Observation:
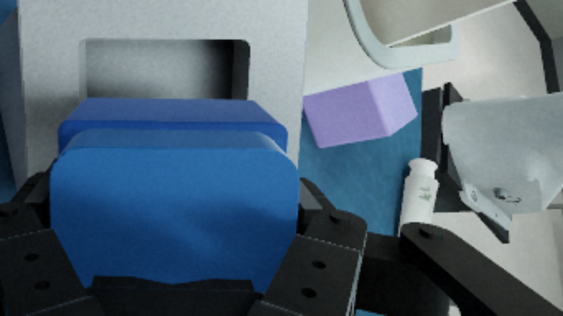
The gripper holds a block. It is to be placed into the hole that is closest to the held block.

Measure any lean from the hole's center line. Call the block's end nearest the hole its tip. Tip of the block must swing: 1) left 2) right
1
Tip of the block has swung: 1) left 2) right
2
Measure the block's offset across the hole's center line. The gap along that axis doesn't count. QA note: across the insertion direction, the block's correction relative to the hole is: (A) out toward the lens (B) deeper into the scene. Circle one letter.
A
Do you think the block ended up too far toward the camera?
No
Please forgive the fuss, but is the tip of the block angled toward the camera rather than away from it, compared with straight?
No
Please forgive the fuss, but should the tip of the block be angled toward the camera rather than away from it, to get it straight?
Yes
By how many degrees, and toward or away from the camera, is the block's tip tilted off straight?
2 degrees, away from the camera.
